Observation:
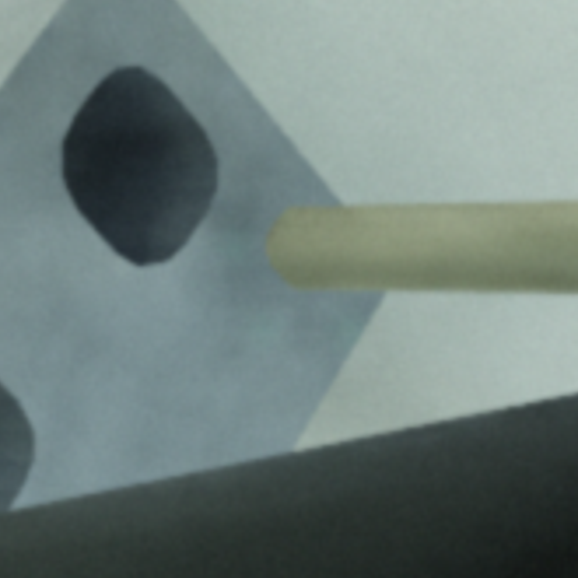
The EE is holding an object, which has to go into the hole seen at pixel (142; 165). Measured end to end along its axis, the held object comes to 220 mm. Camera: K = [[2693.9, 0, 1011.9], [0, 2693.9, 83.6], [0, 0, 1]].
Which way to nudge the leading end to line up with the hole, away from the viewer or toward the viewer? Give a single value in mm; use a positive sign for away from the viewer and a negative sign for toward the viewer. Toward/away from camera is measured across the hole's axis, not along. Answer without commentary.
-6.0
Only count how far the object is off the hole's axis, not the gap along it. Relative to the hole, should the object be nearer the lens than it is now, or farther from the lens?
Nearer
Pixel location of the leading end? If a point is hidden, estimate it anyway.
[297, 248]
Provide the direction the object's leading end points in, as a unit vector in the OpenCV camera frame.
[-0.87, 0.03, 0.49]
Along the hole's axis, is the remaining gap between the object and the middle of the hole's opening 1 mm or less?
no
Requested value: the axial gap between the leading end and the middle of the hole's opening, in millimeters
6.4 mm
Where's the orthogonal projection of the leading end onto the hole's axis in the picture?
[219, 162]
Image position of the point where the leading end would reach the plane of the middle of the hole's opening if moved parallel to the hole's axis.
[220, 249]
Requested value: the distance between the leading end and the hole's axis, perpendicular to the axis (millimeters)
7.9 mm
